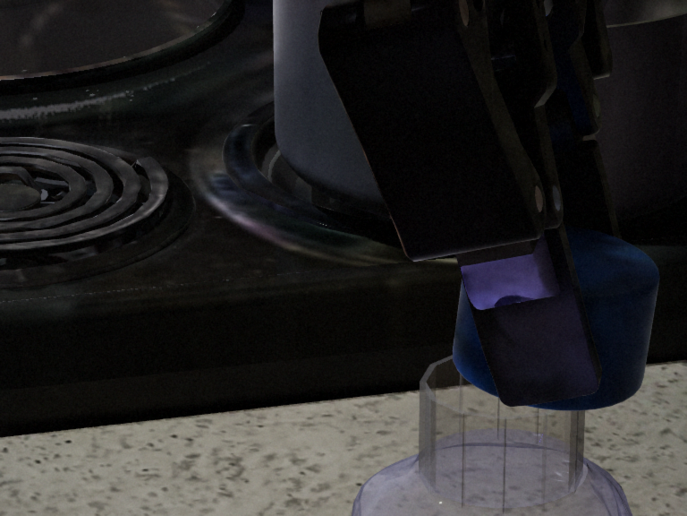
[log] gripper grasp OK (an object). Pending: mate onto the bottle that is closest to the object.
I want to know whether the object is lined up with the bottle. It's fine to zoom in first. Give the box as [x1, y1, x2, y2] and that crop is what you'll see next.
[287, 116, 687, 516]
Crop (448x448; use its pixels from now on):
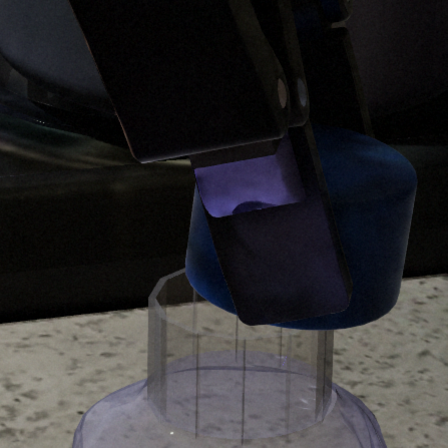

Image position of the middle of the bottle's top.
[241, 298]

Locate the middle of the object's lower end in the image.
[290, 285]

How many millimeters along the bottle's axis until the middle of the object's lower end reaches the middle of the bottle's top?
2.6 mm

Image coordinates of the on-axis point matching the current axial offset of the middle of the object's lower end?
[241, 286]

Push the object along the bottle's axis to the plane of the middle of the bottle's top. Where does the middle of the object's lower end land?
[290, 297]

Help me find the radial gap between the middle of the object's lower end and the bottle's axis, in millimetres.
9.6
